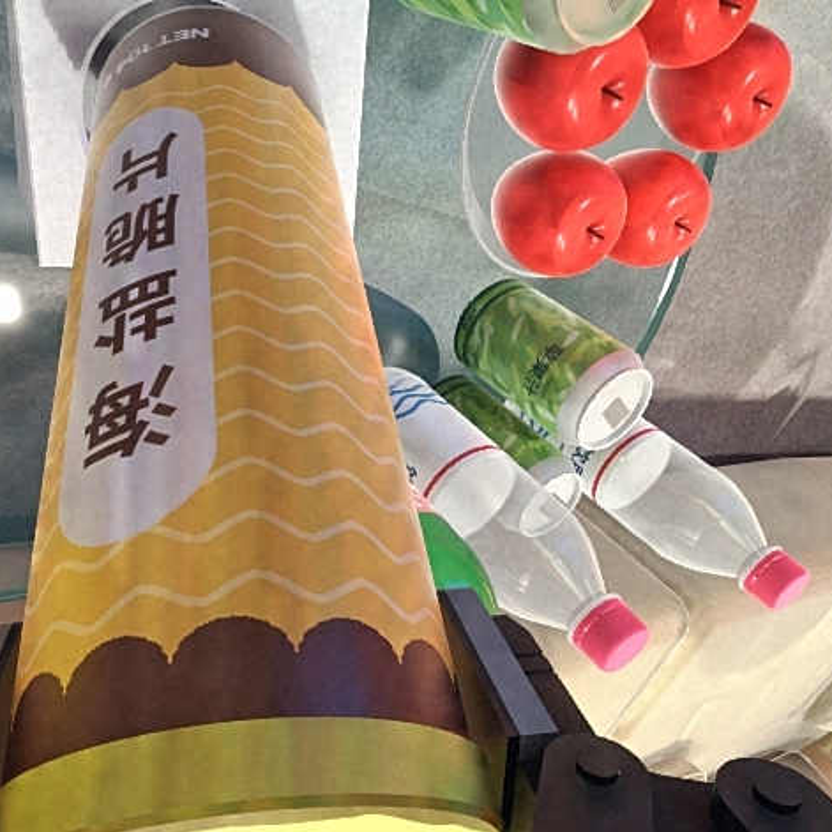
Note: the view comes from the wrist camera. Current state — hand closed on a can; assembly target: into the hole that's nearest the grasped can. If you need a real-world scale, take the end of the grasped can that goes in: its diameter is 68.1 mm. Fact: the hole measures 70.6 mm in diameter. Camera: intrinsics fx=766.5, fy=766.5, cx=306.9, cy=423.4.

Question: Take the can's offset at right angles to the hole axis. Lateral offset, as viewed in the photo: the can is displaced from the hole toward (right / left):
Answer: Right

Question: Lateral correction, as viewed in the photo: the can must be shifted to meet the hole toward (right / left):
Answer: Left

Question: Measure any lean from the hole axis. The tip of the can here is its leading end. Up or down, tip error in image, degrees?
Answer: Up 26°

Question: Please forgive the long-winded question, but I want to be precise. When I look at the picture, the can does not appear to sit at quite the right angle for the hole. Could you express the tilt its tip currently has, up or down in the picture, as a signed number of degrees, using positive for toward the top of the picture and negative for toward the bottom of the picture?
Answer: +26°

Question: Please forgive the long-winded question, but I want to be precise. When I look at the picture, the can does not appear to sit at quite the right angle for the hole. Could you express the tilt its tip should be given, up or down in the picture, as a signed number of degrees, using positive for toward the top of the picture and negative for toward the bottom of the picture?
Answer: -26°
